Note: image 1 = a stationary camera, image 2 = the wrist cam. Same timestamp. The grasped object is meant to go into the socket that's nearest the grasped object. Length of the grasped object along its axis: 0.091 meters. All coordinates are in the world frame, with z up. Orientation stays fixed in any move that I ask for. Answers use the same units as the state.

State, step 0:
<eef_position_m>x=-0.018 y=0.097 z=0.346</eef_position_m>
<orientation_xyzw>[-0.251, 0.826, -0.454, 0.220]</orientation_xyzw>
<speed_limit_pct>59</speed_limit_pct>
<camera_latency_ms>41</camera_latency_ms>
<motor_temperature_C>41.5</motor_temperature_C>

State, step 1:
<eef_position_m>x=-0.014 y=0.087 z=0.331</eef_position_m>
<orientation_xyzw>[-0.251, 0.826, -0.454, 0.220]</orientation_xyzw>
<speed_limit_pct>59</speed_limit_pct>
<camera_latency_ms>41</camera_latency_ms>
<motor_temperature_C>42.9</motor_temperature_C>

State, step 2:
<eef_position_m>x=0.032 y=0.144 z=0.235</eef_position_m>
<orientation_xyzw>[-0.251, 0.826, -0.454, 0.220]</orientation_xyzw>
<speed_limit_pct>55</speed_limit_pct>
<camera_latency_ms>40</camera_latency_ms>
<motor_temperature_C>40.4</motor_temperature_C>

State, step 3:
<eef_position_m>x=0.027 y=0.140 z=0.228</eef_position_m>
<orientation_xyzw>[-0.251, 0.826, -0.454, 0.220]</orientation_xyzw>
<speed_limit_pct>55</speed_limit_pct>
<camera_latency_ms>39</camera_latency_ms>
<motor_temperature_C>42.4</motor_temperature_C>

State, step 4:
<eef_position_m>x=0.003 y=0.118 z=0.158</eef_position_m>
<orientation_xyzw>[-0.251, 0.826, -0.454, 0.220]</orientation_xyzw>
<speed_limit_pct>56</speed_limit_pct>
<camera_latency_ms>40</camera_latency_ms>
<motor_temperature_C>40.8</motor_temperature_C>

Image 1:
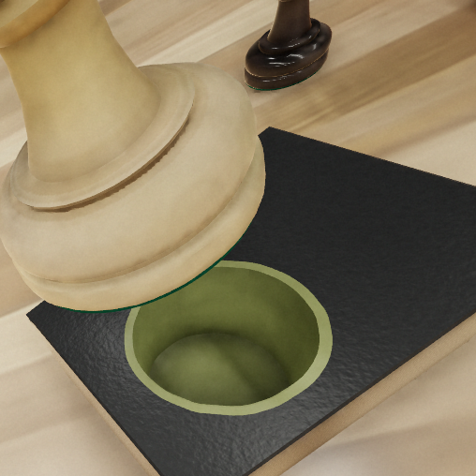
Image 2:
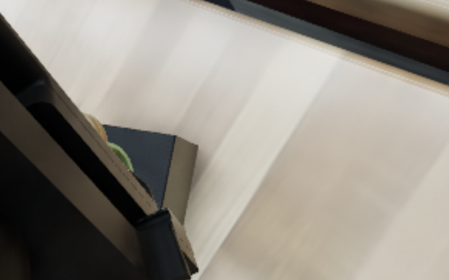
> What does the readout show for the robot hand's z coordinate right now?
0.158
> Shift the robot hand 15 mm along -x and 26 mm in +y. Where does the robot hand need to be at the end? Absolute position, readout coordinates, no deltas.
x=-0.012 y=0.144 z=0.158
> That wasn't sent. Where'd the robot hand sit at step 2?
x=0.032 y=0.144 z=0.235
